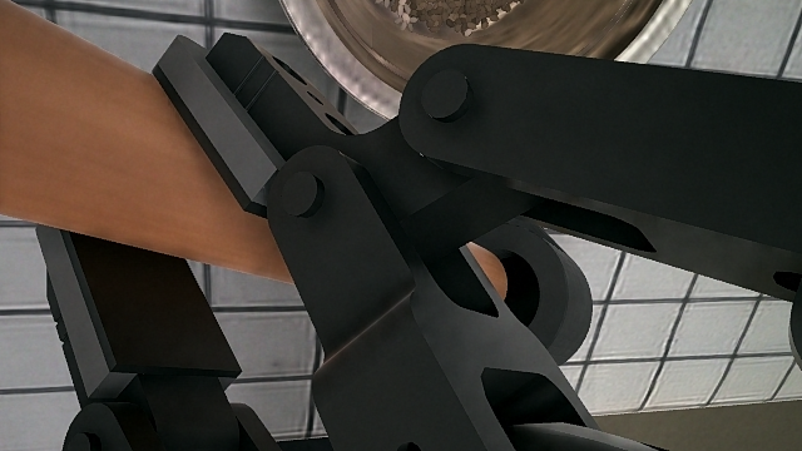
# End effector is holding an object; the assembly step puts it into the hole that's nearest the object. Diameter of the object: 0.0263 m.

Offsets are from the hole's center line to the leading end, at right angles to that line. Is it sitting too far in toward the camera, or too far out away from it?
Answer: Too far out away from it
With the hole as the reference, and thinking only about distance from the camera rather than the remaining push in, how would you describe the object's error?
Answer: Further from the camera than the target
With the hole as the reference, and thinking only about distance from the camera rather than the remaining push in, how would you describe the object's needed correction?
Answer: Closer to the camera
